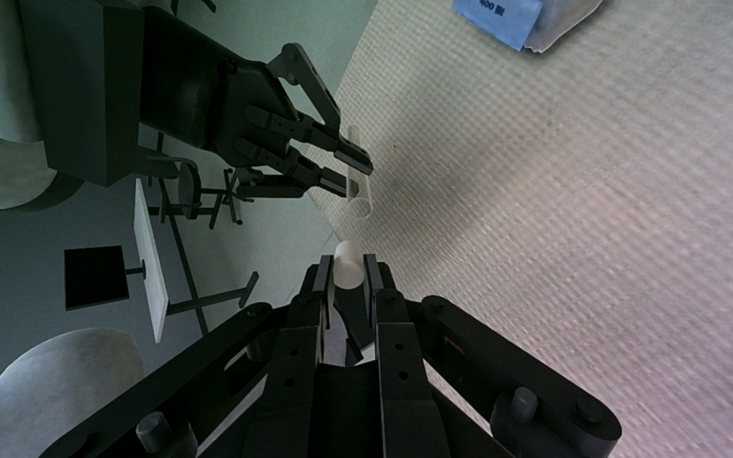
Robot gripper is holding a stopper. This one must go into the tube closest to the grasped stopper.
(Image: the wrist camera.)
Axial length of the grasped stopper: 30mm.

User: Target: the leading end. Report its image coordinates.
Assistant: [348, 250]

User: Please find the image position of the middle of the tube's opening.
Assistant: [359, 209]

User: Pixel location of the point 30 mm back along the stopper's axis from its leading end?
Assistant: [348, 276]

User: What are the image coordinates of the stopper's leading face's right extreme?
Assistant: [360, 249]

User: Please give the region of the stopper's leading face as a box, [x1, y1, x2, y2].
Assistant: [336, 239, 360, 260]

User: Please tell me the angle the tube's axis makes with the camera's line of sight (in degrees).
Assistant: 33.9°

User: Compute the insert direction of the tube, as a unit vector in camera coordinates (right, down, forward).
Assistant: [-0.07, -0.62, 0.78]

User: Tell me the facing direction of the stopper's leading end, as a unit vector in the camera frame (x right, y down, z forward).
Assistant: [-0.07, -0.41, 0.91]

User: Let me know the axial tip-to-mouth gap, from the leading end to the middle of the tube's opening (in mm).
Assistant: 34.4 mm

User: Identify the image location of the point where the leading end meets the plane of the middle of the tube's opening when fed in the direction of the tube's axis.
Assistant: [347, 220]

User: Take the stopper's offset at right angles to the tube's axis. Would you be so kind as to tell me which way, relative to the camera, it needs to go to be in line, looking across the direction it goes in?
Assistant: Toward the camera

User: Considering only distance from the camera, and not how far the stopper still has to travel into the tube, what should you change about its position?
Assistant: Move it closer to the camera

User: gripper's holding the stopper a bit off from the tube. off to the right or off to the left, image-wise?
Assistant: to the left

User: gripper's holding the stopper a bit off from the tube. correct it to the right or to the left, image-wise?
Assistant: to the right

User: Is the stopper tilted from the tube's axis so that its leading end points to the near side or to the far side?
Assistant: far side
